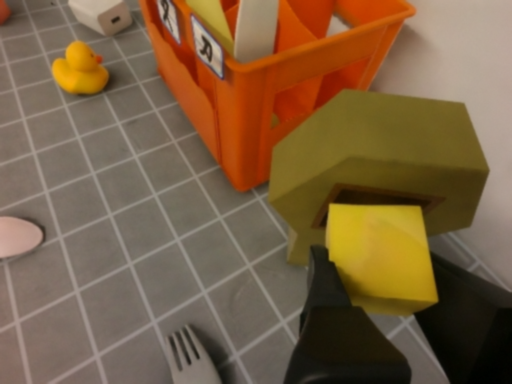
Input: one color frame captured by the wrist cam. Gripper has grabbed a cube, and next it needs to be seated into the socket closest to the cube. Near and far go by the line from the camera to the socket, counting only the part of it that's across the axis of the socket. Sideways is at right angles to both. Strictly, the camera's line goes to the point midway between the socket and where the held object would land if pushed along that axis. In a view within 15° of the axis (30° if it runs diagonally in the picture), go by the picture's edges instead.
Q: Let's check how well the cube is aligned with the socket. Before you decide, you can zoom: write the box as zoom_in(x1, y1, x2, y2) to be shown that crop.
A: zoom_in(250, 110, 470, 330)
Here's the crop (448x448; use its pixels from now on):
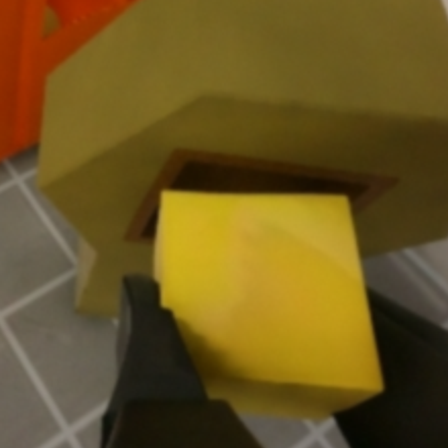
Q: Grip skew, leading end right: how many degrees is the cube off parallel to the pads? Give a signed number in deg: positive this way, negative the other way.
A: 6
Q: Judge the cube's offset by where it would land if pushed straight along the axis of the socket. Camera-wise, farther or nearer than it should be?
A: Nearer
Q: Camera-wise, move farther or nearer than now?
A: Farther
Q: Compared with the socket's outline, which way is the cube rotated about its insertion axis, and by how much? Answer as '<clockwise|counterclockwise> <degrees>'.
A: counterclockwise 12
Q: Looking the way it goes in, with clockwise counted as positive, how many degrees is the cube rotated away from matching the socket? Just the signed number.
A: -12
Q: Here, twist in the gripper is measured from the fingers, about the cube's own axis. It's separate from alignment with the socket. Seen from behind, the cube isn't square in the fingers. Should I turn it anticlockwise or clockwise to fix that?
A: clockwise
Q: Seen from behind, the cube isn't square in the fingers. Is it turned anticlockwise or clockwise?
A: anticlockwise
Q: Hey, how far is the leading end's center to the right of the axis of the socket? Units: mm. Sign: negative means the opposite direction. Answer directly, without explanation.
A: -1.4
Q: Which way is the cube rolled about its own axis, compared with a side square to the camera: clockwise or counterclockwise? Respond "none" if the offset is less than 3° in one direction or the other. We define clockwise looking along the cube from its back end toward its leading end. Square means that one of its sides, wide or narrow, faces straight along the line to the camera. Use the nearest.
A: clockwise
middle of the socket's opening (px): [242, 214]
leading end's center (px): [237, 229]
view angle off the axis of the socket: 64°
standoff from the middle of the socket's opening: 7.6 mm
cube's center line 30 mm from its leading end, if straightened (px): [251, 372]
